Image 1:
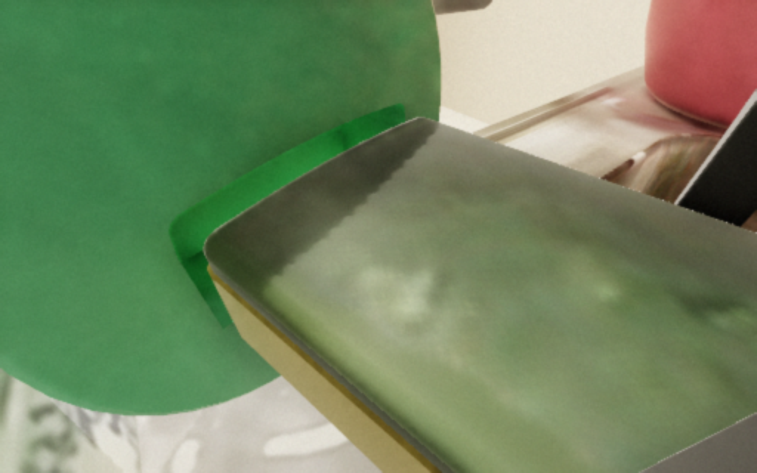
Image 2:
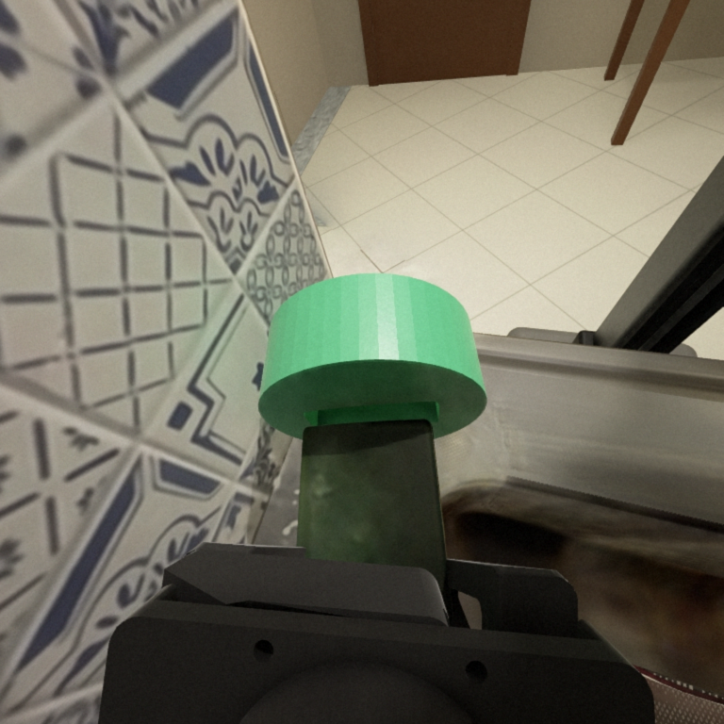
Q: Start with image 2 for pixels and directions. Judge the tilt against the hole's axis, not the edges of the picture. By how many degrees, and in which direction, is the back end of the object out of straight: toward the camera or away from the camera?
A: 4°, away from the camera
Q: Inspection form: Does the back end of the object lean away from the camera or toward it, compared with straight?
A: The back end leans 4° away from the camera.
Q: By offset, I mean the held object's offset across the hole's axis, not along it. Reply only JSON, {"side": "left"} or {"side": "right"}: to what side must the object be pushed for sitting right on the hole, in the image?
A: {"side": "right"}
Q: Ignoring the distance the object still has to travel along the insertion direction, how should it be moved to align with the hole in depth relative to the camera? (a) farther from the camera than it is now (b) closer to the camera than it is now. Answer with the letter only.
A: a
